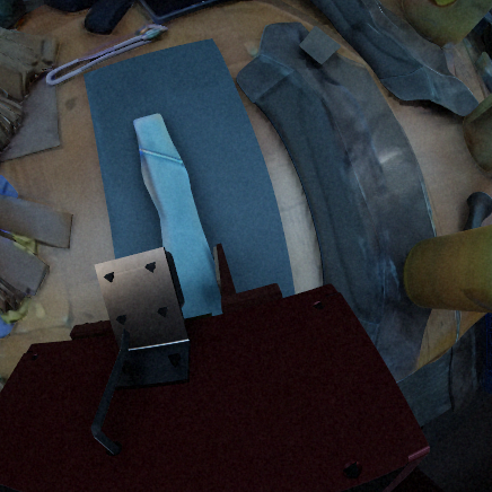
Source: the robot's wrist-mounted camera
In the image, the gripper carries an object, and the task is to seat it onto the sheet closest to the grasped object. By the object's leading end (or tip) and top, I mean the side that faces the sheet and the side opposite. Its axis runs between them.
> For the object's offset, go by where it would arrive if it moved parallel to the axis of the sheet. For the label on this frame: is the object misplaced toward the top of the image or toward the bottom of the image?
Bottom
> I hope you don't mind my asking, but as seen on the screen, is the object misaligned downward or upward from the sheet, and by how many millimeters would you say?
Downward, 7.2 mm
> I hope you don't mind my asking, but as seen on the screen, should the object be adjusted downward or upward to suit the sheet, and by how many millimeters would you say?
Upward, 7.2 mm
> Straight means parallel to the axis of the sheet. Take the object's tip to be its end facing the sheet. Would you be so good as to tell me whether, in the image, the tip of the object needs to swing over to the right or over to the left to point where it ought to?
It needs to swing 10.1° over to the left.
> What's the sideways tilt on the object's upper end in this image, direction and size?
Left, 10.1°
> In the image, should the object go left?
No
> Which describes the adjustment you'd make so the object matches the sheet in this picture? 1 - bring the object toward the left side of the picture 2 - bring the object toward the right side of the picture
2
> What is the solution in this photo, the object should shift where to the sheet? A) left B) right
B
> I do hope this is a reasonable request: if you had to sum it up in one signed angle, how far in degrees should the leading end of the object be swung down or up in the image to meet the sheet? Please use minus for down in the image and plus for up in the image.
+8.3°
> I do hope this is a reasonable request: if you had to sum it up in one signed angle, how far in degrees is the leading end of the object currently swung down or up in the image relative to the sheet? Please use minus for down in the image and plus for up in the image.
-8.3°
